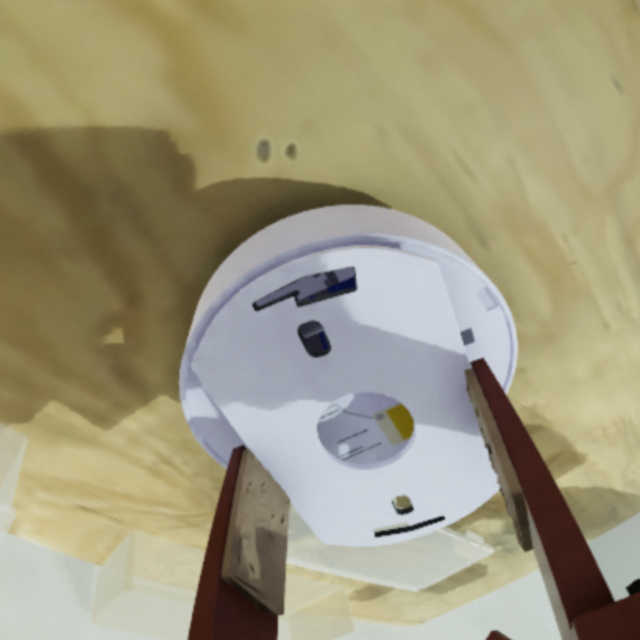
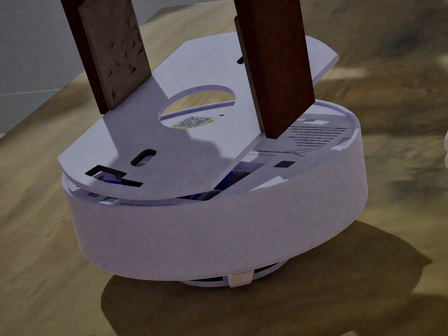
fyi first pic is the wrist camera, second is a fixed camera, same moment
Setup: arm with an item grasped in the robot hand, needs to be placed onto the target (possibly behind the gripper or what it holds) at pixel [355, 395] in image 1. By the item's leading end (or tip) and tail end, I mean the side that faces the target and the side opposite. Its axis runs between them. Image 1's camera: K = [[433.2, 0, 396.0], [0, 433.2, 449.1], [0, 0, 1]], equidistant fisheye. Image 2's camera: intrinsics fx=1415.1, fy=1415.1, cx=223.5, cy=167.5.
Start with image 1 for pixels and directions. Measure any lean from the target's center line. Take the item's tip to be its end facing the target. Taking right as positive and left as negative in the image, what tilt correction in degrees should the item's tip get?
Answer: -7°
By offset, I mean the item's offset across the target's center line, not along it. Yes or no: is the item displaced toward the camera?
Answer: Yes
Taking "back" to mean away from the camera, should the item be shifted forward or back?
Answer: back
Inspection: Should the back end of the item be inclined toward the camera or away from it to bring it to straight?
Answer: The back end should be inclined 11° away from the camera.
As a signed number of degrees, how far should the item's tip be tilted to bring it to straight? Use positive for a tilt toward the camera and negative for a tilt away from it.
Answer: +11°
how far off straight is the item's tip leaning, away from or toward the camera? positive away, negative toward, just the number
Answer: +11°
